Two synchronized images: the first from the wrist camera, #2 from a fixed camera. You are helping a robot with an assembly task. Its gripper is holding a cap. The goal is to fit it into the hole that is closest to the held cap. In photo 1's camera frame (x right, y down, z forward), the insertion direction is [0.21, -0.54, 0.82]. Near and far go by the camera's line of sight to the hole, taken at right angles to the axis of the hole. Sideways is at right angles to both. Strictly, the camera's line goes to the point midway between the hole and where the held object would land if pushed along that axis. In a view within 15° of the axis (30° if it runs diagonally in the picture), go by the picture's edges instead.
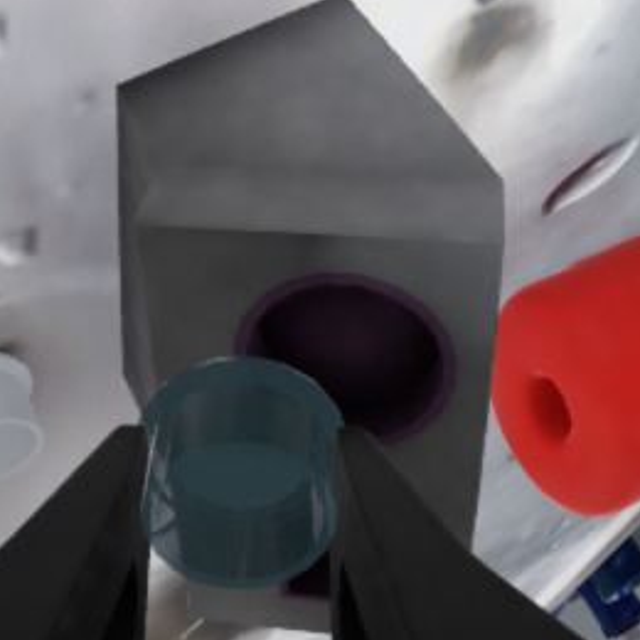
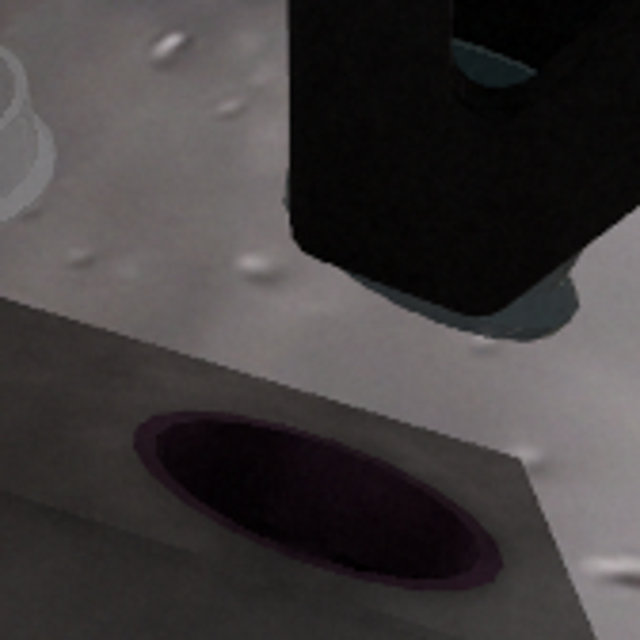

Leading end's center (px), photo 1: (241, 441)
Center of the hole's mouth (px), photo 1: (343, 366)
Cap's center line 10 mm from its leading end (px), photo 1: (239, 500)
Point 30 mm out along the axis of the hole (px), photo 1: (305, 553)
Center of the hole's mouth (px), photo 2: (315, 494)
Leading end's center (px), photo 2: (422, 252)
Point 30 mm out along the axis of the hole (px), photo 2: (465, 99)
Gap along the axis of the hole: 17.3 mm
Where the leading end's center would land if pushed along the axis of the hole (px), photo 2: (341, 461)
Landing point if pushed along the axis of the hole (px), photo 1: (270, 344)
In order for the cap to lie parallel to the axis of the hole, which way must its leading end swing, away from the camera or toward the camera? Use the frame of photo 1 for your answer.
Toward
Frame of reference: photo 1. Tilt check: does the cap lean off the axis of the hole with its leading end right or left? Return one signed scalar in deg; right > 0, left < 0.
-9
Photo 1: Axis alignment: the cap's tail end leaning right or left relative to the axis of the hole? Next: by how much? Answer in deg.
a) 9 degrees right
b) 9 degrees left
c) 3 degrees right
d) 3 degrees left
a
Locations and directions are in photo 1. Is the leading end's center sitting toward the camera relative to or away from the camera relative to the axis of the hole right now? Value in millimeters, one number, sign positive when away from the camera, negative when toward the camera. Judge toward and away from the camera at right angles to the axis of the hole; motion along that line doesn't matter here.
-0.6
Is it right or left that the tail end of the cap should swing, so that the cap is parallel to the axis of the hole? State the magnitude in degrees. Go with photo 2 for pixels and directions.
Left, 8 degrees
